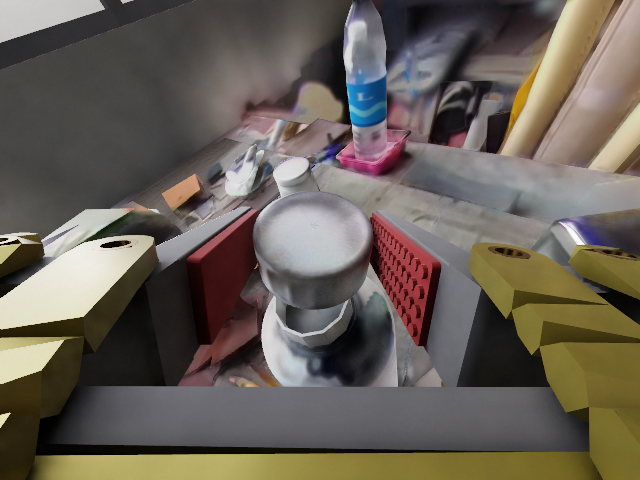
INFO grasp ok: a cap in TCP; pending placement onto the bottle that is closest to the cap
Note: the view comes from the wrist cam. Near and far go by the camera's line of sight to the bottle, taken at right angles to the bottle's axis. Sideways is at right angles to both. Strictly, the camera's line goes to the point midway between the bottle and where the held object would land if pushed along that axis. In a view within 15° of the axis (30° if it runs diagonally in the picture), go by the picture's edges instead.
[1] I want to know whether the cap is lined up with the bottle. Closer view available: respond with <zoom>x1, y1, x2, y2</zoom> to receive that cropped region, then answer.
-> <zoom>240, 180, 430, 370</zoom>
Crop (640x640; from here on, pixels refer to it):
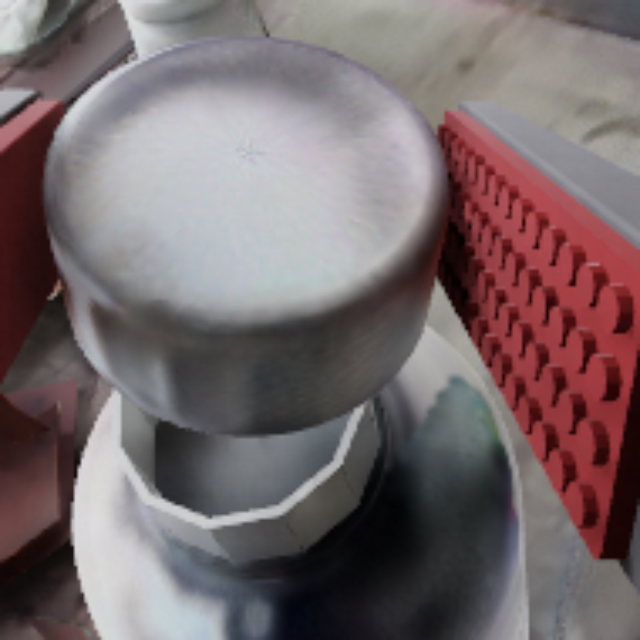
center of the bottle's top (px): (234, 393)
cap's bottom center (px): (249, 269)
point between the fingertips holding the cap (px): (250, 185)
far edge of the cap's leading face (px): (190, 149)
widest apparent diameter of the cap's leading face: 363 px
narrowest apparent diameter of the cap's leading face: 296 px
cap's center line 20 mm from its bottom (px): (251, 167)
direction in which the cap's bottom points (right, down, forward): [-0.03, 0.65, 0.76]
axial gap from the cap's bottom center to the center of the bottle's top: 0.0281 m
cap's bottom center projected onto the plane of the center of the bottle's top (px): (292, 371)
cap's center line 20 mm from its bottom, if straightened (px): (207, 171)
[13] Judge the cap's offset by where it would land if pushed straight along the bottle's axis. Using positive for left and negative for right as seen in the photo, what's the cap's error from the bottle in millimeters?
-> -9.7 mm
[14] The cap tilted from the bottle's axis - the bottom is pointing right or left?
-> left
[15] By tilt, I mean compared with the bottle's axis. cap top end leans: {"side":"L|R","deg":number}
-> {"side":"R","deg":13.8}
